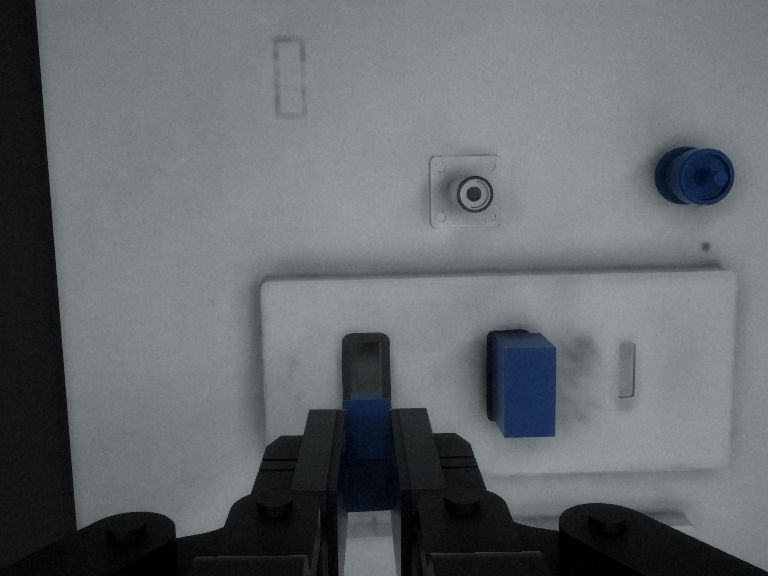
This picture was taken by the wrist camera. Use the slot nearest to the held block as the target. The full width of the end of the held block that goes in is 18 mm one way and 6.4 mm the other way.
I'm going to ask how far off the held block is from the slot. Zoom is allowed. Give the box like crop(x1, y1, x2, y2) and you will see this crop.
crop(220, 240, 470, 490)
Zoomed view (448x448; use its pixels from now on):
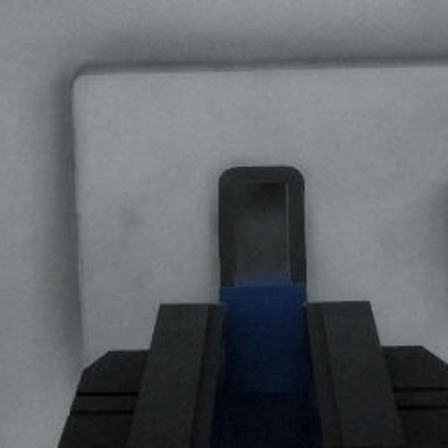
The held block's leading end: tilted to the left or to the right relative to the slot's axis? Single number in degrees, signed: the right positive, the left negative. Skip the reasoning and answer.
1
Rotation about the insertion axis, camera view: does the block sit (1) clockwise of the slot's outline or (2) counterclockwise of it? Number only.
2
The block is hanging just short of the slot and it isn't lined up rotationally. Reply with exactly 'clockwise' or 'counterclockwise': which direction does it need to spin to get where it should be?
clockwise
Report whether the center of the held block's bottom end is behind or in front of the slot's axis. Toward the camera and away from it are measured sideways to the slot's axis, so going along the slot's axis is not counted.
behind
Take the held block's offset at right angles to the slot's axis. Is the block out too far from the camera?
Yes
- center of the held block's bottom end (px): [265, 347]
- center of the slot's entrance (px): [262, 251]
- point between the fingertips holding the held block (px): [266, 419]
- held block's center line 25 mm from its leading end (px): [267, 432]
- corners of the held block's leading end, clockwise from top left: [234, 273], [290, 270], [297, 419], [242, 422]
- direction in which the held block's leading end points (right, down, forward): [-0.02, -0.17, 0.99]
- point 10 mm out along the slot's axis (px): [264, 271]
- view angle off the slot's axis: 15 degrees
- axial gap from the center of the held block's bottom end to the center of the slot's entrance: 32.8 mm
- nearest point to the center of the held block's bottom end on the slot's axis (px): [268, 326]
